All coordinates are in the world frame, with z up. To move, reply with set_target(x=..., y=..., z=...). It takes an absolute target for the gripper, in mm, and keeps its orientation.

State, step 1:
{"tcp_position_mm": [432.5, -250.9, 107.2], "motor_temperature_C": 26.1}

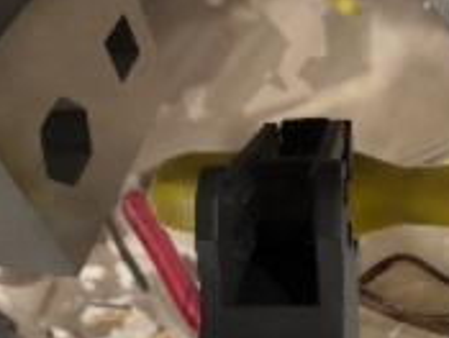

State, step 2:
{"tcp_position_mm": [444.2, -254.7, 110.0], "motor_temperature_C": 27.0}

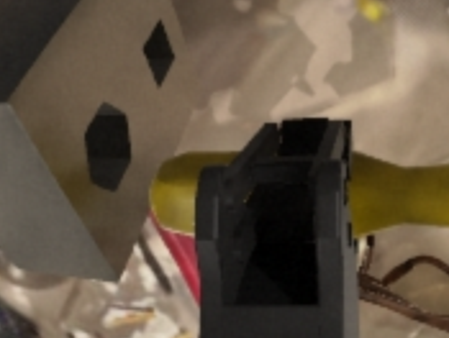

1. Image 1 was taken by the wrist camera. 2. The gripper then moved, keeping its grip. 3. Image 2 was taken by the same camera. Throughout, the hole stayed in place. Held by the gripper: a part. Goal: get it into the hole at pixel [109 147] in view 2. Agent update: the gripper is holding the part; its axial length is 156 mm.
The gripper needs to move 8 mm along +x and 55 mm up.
set_target(x=452.2, y=-254.7, z=165.0)
